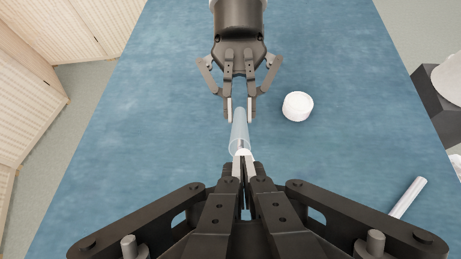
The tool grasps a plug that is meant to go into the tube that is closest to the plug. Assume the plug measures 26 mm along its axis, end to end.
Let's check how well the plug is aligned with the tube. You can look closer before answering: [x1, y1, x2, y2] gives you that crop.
[190, 90, 290, 190]
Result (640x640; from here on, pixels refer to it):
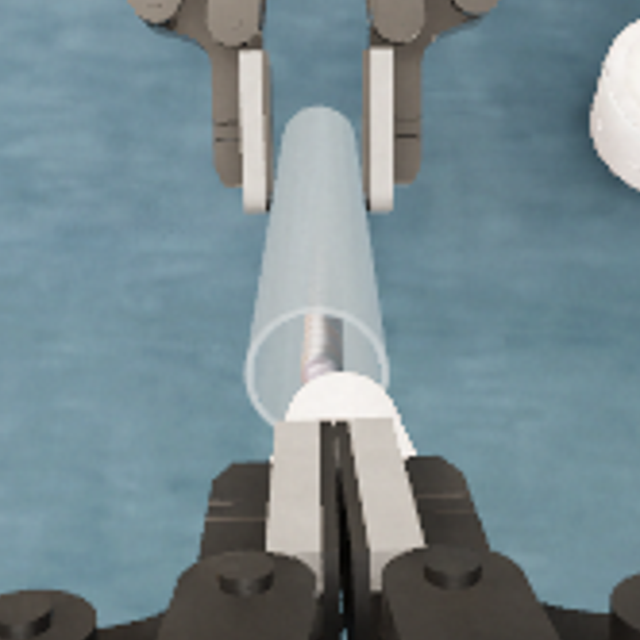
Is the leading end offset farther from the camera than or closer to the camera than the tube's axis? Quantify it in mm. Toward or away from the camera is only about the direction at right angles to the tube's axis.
3.0 mm farther
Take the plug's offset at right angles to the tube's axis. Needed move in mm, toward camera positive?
3.0 mm
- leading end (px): (341, 421)
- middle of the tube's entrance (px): (316, 375)
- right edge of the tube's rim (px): (380, 374)
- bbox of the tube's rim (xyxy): [253, 315, 379, 435]
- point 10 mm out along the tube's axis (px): (316, 400)
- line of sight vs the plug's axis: 24 degrees
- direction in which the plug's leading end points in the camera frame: [0.04, -0.28, 0.96]
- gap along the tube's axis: 10.6 mm
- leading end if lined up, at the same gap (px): (316, 401)
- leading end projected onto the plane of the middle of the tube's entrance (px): (340, 394)
